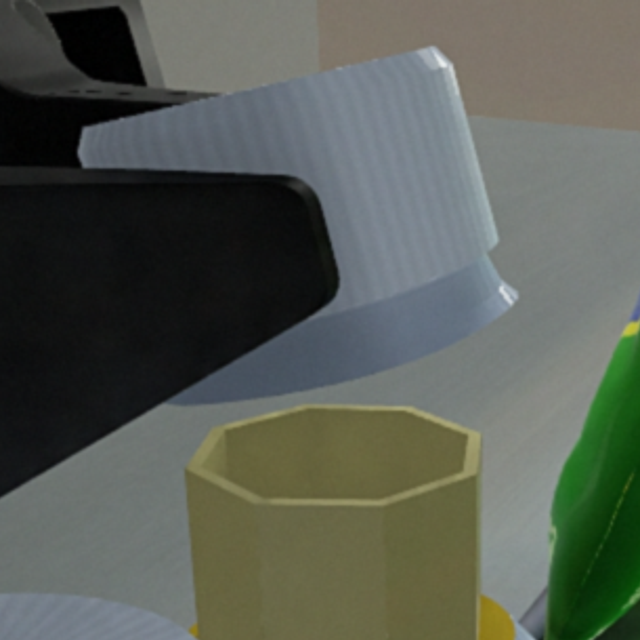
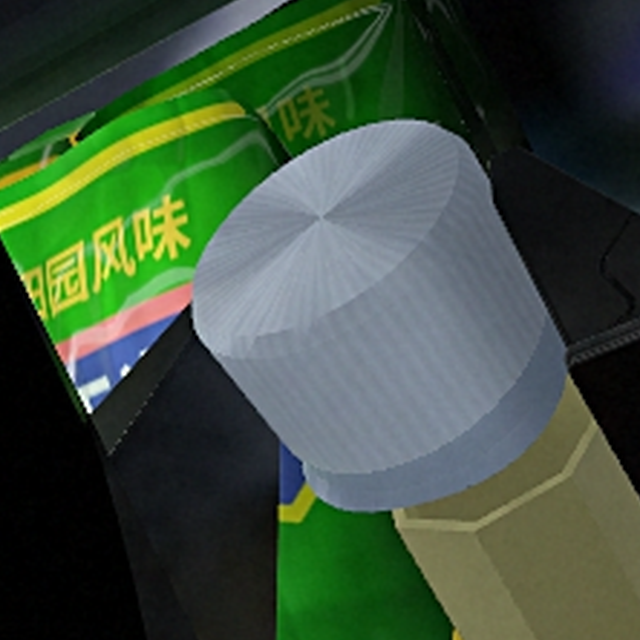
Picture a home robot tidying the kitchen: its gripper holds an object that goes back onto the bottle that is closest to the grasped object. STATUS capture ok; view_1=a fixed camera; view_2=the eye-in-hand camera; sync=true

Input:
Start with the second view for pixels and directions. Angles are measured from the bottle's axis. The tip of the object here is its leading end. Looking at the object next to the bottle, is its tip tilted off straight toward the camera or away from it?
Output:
Its tip is tilted off away from the camera.
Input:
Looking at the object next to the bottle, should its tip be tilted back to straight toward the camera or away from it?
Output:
Its tip should be tilted back toward the camera.
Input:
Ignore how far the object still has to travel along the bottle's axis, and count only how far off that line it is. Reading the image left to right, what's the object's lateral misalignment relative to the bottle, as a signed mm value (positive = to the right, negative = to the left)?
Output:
-2.6 mm
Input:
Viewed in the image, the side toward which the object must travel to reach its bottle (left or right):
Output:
Right
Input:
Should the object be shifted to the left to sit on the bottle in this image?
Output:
No
